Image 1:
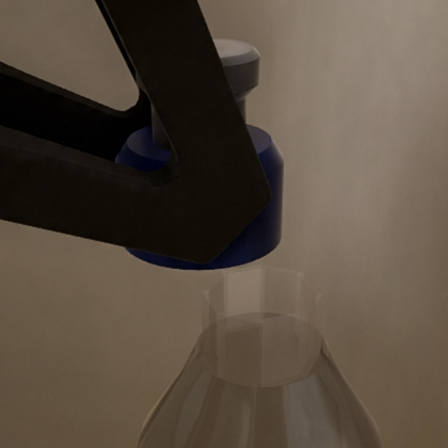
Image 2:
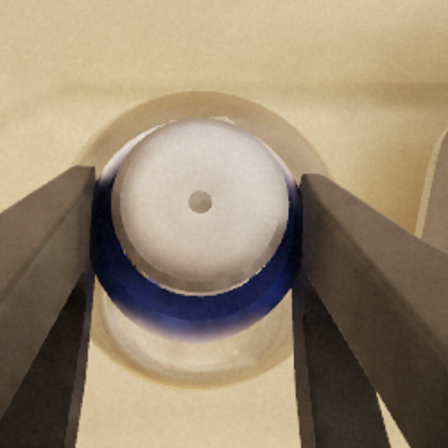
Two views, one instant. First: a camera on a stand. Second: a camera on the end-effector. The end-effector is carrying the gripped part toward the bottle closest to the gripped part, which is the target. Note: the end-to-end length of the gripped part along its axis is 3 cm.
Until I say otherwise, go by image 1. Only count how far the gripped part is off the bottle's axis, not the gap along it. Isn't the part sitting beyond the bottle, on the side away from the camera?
No
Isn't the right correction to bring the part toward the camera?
No
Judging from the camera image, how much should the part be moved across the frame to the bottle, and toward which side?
10.2 mm toward the right
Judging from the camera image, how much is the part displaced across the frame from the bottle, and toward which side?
10.2 mm toward the left
